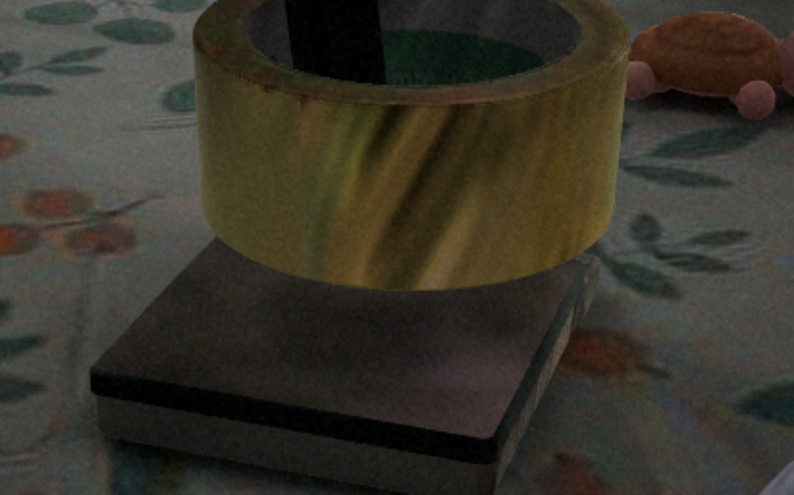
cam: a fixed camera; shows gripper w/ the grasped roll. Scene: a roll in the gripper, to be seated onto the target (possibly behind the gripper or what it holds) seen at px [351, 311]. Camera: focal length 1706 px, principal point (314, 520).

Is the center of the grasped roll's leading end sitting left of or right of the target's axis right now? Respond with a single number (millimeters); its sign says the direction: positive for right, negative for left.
12.6

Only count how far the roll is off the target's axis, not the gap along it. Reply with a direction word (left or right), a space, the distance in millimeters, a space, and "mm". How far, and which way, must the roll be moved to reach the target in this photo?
left 12.6 mm

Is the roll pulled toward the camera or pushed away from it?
pushed

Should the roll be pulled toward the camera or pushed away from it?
pulled

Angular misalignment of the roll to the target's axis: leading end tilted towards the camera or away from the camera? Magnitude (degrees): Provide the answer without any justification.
0.8° away

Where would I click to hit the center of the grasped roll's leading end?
(405, 198)

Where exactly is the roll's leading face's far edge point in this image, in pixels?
(405, 120)

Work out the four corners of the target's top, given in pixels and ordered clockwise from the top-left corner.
(238, 207), (590, 258), (496, 444), (82, 370)

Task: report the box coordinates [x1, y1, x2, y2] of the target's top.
[82, 207, 590, 444]

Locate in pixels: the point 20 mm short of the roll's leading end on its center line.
(407, 120)

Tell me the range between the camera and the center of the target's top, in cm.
42.0 cm

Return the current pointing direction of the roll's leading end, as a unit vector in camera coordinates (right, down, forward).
[0.01, 0.82, 0.57]

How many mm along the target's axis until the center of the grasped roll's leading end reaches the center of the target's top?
23.1 mm

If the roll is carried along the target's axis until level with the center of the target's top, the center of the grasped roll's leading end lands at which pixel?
(403, 284)

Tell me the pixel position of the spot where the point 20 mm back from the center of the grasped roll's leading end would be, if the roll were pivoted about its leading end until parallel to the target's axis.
(408, 119)
